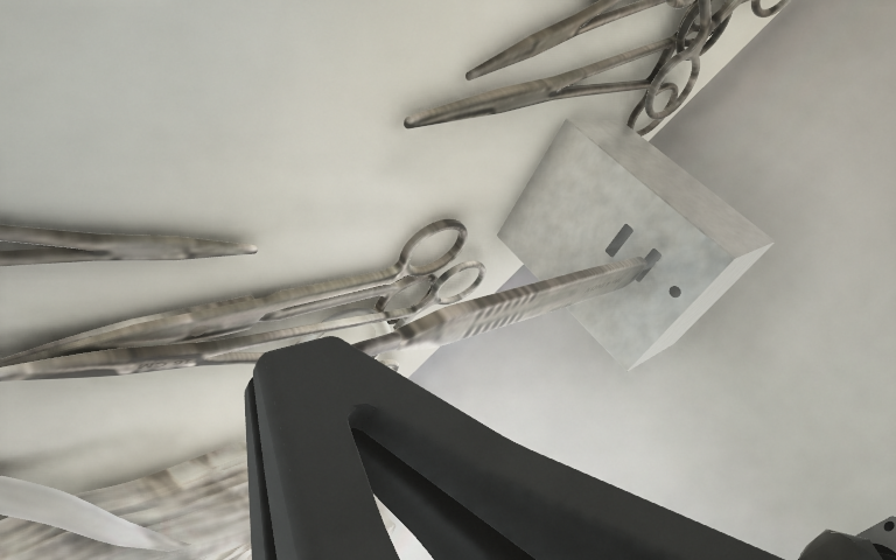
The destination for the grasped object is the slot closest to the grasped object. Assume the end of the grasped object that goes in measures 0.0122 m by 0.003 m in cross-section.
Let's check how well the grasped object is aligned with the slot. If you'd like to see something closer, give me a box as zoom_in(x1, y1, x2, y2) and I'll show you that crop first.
zoom_in(550, 220, 700, 370)
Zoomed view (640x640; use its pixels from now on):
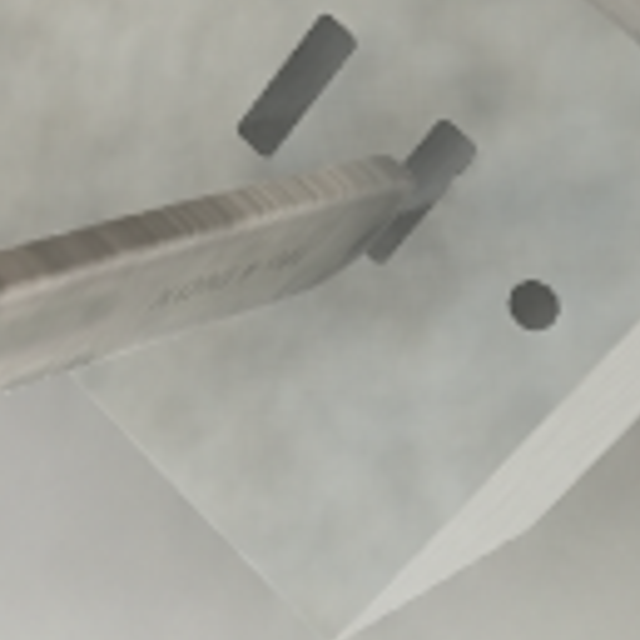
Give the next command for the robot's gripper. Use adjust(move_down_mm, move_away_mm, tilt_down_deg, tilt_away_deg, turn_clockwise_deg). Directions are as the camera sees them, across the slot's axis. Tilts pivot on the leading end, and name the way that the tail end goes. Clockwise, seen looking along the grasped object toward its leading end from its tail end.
adjust(-0.6, 0.5, 1, 5, 0)
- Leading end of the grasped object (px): (375, 213)
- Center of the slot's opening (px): (411, 193)
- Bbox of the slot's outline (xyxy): [344, 115, 481, 268]
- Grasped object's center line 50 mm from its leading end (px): (51, 307)
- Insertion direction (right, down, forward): [0.71, -0.18, 0.69]
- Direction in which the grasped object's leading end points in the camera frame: [0.66, -0.13, 0.74]
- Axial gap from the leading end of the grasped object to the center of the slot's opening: 7.5 mm
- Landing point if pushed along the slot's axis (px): (419, 198)
